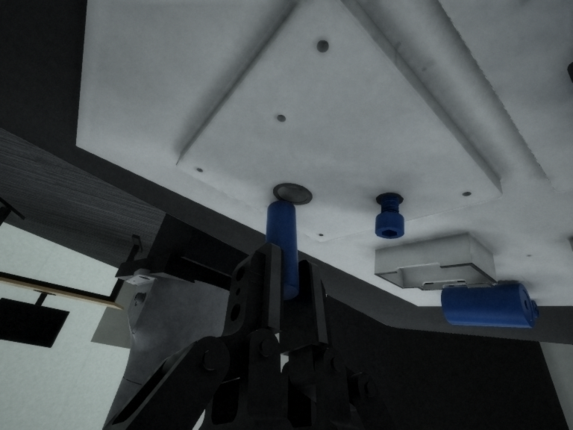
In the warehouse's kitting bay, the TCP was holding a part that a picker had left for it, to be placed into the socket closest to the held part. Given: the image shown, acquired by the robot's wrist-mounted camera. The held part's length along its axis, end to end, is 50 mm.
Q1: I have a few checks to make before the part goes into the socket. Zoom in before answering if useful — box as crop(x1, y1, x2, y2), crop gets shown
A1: crop(220, 170, 320, 270)
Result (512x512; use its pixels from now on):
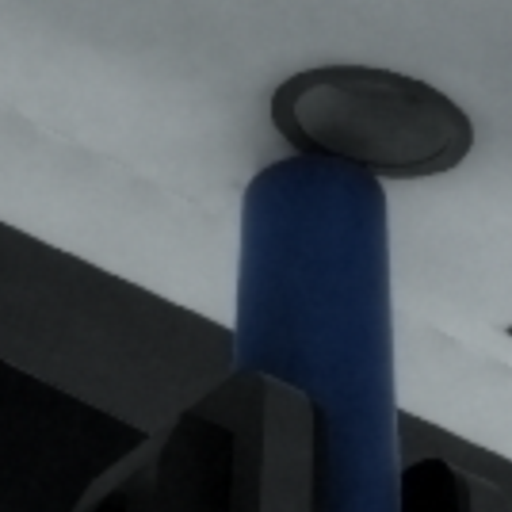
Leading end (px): [314, 203]
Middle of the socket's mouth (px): [370, 126]
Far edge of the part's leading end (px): [308, 251]
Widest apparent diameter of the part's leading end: 145 px
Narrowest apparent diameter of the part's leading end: 100 px
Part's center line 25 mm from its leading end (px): [316, 387]
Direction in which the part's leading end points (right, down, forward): [-0.02, -0.73, 0.68]
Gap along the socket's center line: 5.2 mm
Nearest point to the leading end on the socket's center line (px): [362, 168]
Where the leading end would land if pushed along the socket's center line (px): [323, 162]
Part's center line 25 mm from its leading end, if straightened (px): [267, 415]
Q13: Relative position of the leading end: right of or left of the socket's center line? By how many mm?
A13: Left, 4.2 mm
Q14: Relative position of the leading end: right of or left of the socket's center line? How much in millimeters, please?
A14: Left, 4.2 mm
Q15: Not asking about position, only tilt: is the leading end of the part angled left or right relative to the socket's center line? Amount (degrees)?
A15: Left, 10°
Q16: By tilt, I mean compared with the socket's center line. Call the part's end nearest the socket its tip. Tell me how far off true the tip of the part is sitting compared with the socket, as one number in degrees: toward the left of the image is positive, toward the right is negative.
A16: 10°
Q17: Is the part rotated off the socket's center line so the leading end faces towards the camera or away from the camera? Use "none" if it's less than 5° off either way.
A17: Away
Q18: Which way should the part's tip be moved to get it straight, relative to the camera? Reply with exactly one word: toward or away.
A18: toward
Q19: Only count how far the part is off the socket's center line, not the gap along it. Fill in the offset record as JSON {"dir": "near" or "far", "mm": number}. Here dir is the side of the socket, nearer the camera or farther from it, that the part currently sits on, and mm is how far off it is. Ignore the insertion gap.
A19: {"dir": "far", "mm": 9.8}
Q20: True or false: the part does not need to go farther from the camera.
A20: True
